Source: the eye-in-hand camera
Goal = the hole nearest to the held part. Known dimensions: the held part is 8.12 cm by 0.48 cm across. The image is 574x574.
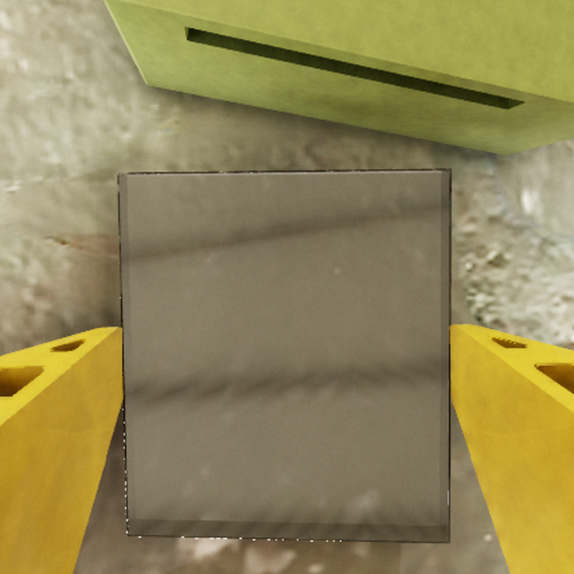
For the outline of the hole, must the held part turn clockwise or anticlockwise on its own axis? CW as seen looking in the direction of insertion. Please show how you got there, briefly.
Across its leading end, its midline runs from [121, 173] to [446, 169]
Matched to the hole, that would run from [112, 170] to [433, 172]
So it's rolled about 9° anticlockwise
So: clockwise

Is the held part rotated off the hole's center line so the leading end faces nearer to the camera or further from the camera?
nearer

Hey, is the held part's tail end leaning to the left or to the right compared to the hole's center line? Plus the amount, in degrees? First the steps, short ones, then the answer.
Leading end at [283, 171]
50 mm back along its center line: [285, 369]
If it were straight, that would be at [253, 372]
The difference has a component of 30.1 px to the right
At about 4.03 px/mm, that's 30.1 / 4.03 = 7.5 mm
Its tail end leans asin(7.5 / 50) = 9° that way, so its leading end points to the left
So: 9 degrees right

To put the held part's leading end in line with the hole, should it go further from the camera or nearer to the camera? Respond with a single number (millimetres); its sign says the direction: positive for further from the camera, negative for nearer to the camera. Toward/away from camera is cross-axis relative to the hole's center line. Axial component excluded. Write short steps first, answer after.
Leading end at [283, 171], hole at [362, 72]
Gap along the axis ≈ 25.0 mm
Pushed straight in, it lands at [297, 73]
Its miss has a component of 8.0 px further from the camera
Scale that way ≈ 1.85 px/mm
Offset = 8.0 / 1.85 = 4.3 mm
So: -4.3

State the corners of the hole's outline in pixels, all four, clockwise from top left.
[184, 26], [526, 102], [507, 109], [186, 40]

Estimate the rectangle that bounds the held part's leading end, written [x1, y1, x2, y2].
[117, 168, 451, 174]
